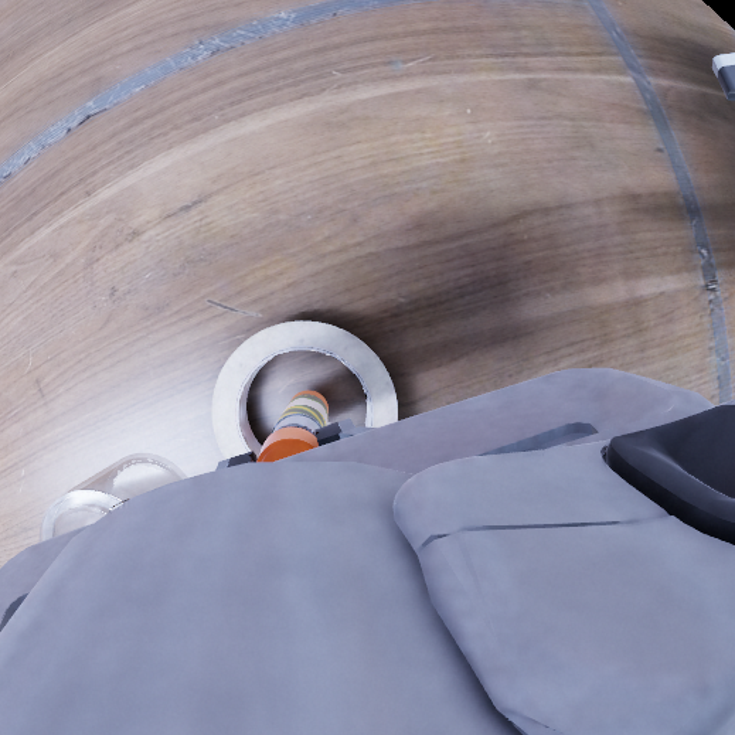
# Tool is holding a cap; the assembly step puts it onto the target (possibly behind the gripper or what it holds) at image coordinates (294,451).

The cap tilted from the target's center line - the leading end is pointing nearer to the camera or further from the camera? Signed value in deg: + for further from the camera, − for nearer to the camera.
4
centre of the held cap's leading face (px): (292, 458)
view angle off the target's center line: 17°
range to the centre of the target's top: 19.2 cm
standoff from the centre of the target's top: 10.4 mm
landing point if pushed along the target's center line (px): (294, 451)
